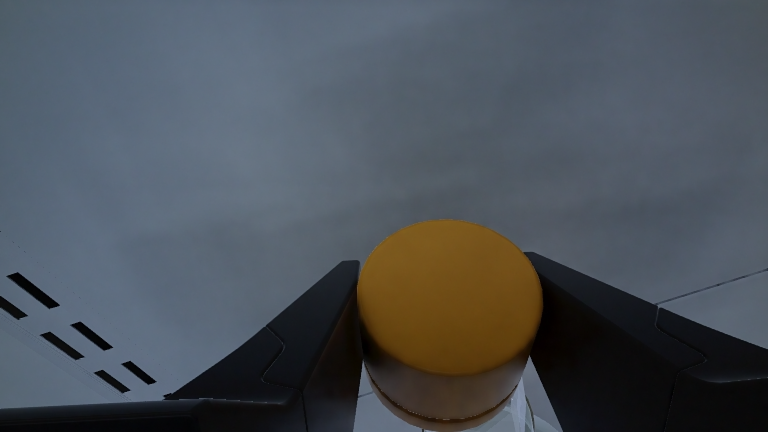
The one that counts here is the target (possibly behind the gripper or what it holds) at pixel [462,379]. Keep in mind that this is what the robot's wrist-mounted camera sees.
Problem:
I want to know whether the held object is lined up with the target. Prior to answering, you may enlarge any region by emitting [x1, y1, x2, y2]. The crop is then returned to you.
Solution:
[300, 162, 570, 432]
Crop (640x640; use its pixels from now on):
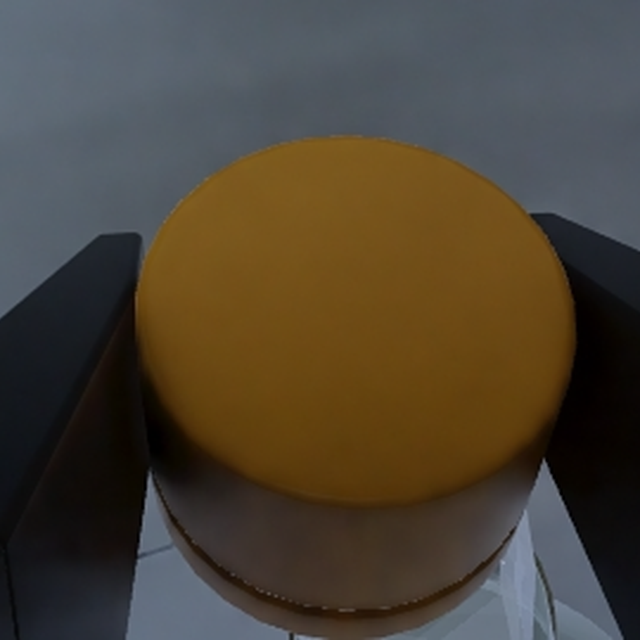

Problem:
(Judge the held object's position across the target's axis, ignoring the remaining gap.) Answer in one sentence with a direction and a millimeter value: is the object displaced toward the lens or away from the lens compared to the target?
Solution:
It is displaced 1.7 mm toward the lens.

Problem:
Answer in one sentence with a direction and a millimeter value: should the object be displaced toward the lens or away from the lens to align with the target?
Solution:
It should be displaced 1.7 mm away from the lens.

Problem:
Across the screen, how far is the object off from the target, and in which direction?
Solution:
2.6 mm to the left

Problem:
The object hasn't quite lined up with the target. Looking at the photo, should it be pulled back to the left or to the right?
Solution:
It should be pulled back to the right.

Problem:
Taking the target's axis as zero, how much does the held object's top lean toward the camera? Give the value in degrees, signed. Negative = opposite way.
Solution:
6

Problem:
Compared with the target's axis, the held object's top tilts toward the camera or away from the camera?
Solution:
Toward

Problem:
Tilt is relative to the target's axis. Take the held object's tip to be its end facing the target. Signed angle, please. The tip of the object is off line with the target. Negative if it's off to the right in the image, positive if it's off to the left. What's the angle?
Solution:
12°

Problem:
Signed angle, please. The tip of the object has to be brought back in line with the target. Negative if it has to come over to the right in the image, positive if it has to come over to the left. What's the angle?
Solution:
-12°
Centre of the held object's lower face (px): [335, 452]
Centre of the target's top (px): [385, 514]
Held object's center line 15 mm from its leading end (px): [345, 367]
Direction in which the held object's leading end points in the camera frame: [0.04, 0.67, 0.74]
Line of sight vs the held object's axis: 27°
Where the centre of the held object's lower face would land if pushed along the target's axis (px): [367, 537]
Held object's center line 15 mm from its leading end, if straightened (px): [302, 361]
